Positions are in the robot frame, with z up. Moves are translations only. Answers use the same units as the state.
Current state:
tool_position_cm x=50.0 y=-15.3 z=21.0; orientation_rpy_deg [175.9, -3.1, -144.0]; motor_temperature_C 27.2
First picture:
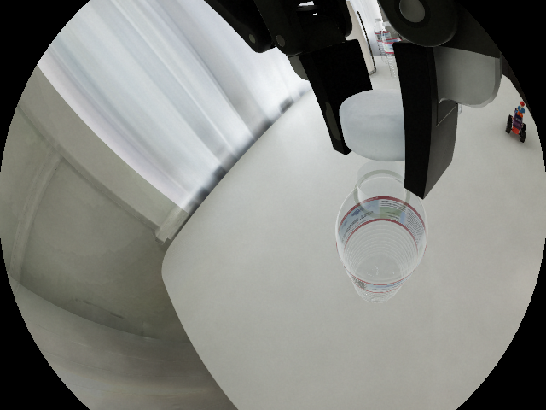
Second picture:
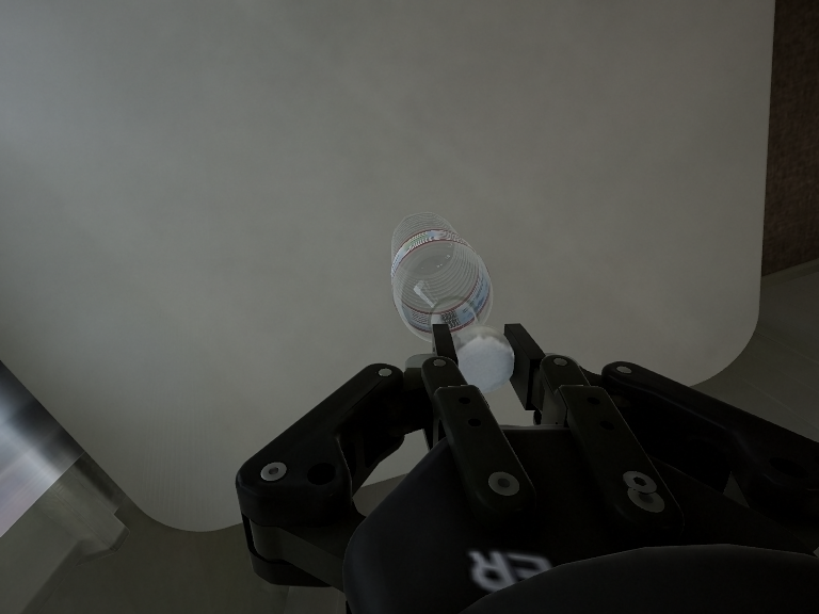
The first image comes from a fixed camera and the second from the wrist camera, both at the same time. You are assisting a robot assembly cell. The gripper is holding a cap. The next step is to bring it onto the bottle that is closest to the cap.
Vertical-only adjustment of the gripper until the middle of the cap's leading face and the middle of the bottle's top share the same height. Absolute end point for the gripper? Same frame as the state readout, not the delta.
x=50.0 y=-15.3 z=18.6

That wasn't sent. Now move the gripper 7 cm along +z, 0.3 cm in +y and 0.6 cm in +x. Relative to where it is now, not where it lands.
x=0.6 y=0.3 z=7.0
